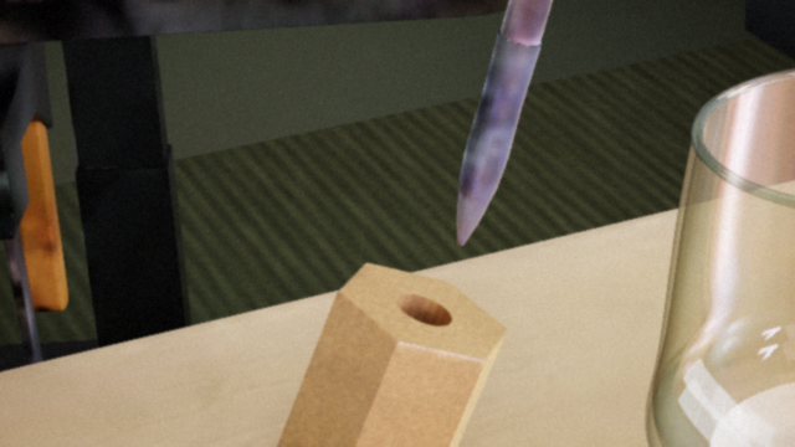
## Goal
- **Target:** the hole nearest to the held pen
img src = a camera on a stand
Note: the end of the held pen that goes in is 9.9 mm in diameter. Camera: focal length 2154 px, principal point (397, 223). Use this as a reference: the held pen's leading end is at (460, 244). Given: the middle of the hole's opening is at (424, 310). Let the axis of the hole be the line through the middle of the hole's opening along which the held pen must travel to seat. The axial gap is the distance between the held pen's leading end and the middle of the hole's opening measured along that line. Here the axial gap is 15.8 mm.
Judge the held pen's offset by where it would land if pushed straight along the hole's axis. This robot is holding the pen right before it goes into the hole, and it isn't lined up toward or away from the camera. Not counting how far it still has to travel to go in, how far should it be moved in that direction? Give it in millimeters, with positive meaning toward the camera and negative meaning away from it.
+6.2 mm
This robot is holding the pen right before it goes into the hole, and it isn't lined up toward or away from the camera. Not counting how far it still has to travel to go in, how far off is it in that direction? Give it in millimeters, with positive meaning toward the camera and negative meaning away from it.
-6.2 mm
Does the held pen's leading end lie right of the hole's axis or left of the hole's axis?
Right
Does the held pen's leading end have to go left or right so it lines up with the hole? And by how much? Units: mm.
Left, 1.9 mm
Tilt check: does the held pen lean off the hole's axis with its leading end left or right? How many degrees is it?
Right, 6°
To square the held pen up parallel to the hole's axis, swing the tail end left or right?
Right
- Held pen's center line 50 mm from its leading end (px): (519, 40)
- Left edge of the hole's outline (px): (396, 298)
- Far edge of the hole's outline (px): (428, 298)
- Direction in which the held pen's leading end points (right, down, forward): [-0.25, 0.90, 0.37]
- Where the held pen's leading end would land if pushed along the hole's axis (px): (436, 303)
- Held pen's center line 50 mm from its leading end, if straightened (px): (541, 48)
